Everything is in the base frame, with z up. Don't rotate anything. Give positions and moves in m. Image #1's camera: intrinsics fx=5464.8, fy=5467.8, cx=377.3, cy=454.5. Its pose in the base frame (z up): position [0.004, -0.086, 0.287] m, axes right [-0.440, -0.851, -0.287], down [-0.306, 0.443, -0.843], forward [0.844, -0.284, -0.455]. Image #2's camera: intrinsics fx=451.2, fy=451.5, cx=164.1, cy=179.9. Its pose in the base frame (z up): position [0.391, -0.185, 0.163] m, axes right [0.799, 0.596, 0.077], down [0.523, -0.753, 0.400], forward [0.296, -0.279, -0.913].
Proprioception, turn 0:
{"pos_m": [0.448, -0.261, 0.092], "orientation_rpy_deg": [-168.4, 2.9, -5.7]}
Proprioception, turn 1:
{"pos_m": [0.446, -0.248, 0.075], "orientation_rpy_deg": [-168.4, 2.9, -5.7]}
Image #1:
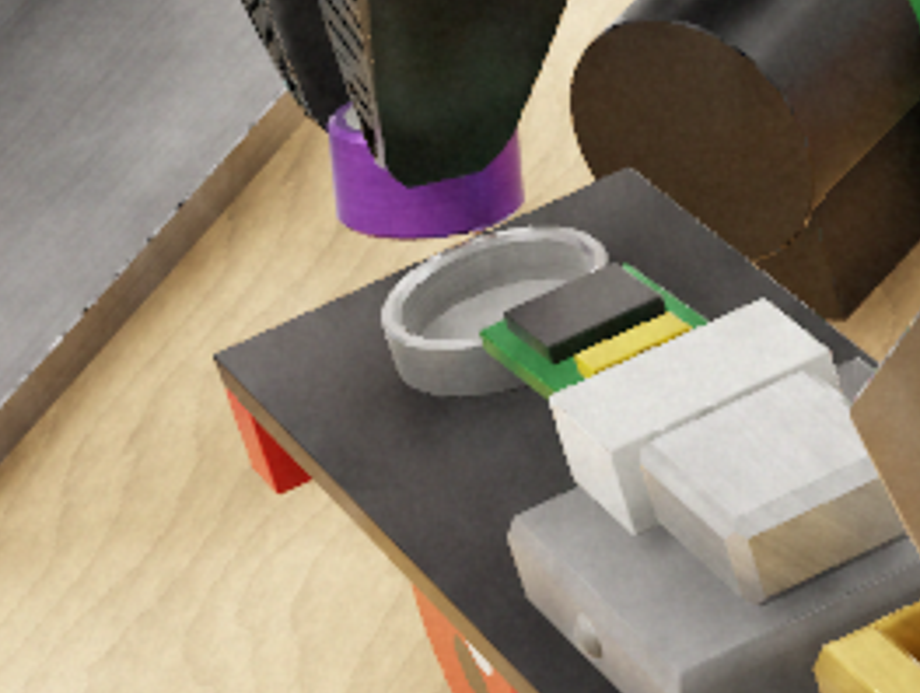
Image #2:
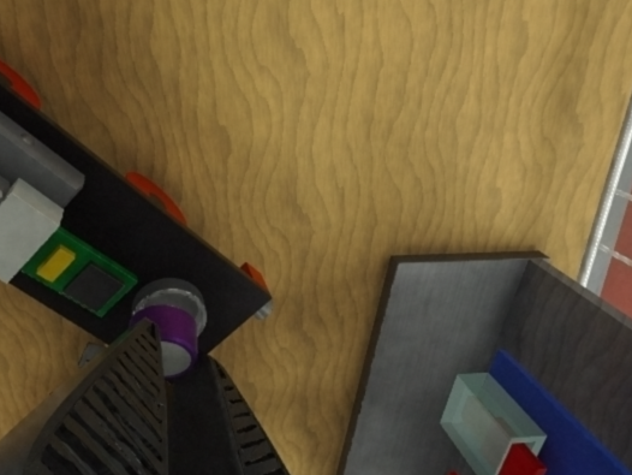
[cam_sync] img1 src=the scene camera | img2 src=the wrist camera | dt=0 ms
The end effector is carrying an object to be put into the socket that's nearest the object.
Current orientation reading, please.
[-168.4, 2.9, -5.7]
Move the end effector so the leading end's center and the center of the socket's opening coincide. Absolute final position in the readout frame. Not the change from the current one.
[0.455, -0.255, 0.060]
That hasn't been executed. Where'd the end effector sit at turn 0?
[0.448, -0.261, 0.092]
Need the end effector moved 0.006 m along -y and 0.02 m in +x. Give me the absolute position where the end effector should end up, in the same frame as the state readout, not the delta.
[0.466, -0.254, 0.075]
